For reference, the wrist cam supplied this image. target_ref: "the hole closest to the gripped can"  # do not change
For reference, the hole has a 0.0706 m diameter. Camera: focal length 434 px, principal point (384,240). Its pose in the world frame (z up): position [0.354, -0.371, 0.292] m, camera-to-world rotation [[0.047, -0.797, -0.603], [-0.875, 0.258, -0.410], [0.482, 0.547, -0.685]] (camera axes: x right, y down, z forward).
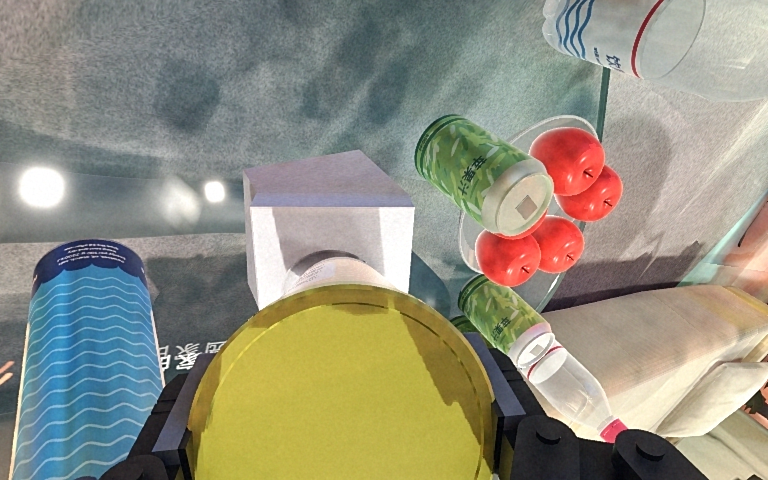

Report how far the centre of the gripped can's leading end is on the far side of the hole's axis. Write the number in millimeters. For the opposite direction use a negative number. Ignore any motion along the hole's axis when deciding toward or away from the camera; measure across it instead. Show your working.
Leading end at (341,306), hole at (331,294)
Gap along the axis ≈ 15.5 mm
Pushed straight in, it lands at (340,294)
Its miss has a component of 0.1 px further from the camera
Scale that way ≈ 1.2 px/mm
Offset = 0.1 / 1.2 = 0.1 mm
=> 0.1

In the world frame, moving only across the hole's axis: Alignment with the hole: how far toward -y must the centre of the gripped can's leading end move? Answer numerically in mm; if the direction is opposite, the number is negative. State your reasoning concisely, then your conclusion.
Move to the right ≈ -6.8 mm, along [-0.01, -0.92, 0.39]
Move further from the camera ≈ -0.1 mm, along [-0.98, 0.09, 0.20]
y: -6.8 × -0.92 + -0.1 × 0.09 = 6.2 mm
=> -6.2

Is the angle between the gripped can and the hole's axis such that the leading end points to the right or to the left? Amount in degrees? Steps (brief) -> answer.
Leading end at (341,306)
50 mm back along its center line: (341,319)
If it were straight, that would be at (342,354)
The difference has a component of 0.6 px to the left
At about 1.76 px/mm, that's 0.6 / 1.76 = 0.3 mm
Its back end leans asin(0.3 / 50) = 0° that way
=> 0°

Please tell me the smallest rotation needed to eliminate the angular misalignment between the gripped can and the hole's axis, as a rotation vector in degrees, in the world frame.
[0, -22, 9]

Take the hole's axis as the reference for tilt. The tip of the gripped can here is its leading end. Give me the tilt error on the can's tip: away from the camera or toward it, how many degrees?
Away from the camera, 24°

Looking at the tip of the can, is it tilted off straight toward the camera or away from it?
Away

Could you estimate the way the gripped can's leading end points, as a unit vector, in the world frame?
[-0.60, -0.31, -0.73]

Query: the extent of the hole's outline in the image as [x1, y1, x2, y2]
[280, 249, 380, 335]

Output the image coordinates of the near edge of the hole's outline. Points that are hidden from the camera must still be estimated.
(329,249)

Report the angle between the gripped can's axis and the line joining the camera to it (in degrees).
9

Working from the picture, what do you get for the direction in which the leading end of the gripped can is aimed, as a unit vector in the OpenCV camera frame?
[-0.11, 0.00, 0.99]
